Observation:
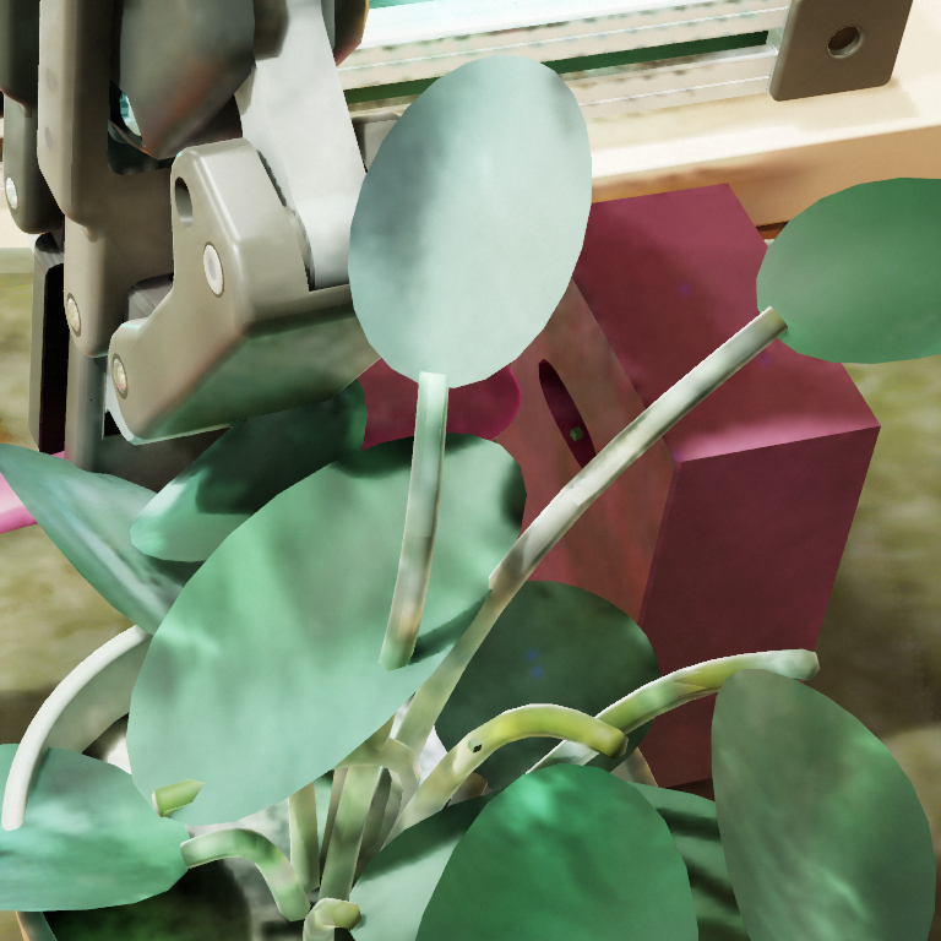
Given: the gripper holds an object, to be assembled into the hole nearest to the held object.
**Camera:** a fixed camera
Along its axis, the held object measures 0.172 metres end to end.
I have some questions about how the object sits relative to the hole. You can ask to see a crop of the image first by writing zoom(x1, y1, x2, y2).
zoom(360, 230, 700, 570)
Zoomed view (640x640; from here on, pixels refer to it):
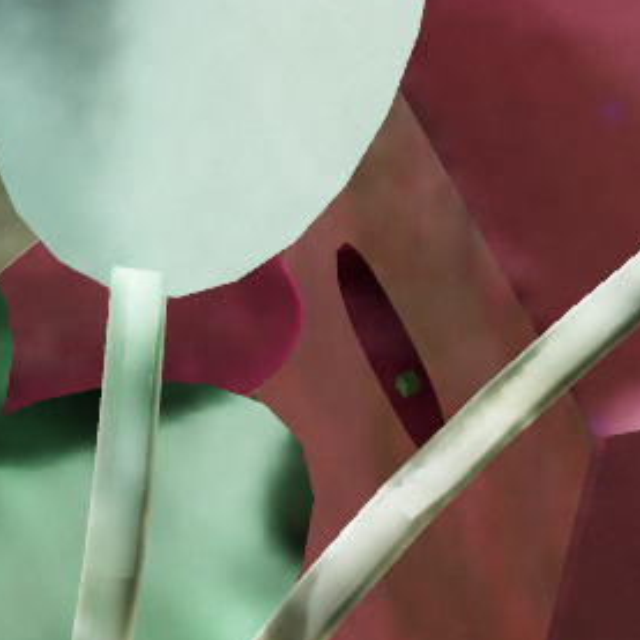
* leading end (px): (295, 277)
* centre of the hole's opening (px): (390, 352)
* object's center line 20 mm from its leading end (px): (49, 339)
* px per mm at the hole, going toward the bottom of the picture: 12.7
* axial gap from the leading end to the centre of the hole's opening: 8.8 mm
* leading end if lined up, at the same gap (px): (287, 370)

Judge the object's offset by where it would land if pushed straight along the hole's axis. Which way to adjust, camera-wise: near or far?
Far.

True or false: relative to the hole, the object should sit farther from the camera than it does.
True

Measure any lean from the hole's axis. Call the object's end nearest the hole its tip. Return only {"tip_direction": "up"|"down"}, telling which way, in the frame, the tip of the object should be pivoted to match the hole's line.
{"tip_direction": "down"}

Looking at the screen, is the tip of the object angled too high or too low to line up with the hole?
Too high

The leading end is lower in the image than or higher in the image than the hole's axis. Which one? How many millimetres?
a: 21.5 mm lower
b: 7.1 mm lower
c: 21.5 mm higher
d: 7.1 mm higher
d

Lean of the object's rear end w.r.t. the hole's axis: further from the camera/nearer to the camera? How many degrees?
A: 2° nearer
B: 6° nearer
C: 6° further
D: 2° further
C

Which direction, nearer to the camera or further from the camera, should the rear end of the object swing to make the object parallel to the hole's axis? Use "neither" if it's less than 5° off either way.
nearer
